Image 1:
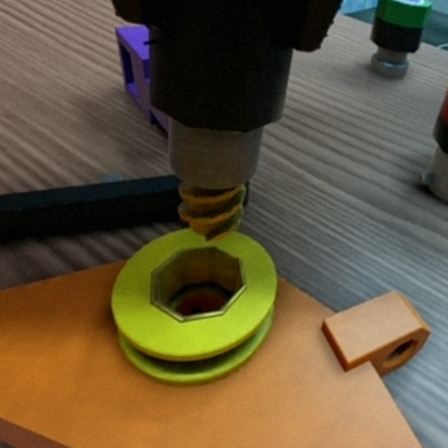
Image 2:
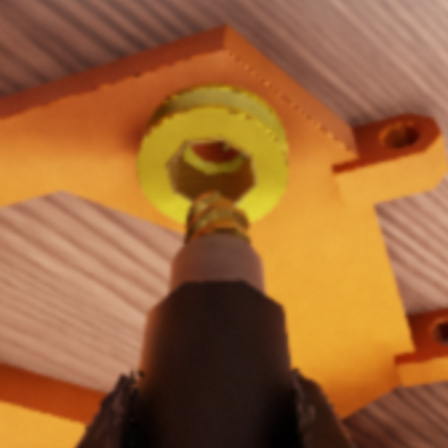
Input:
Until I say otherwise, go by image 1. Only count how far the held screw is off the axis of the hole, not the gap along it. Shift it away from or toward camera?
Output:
Toward
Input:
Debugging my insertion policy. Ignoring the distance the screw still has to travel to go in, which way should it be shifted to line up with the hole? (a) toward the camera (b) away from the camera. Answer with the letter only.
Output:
a
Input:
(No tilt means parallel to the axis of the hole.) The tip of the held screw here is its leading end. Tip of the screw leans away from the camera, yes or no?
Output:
No
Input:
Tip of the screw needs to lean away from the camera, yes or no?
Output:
Yes
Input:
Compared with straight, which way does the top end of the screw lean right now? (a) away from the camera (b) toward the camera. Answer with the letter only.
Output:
a
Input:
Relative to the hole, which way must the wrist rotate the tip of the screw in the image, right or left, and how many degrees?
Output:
Right, 3 degrees
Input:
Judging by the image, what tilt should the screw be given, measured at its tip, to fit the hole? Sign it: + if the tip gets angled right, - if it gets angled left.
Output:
3°
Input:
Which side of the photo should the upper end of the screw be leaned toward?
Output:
The left.
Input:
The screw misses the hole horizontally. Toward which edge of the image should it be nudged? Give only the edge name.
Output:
left
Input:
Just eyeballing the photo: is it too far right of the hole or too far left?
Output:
It's too far right.
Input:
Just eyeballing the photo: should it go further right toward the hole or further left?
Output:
It should go further left.
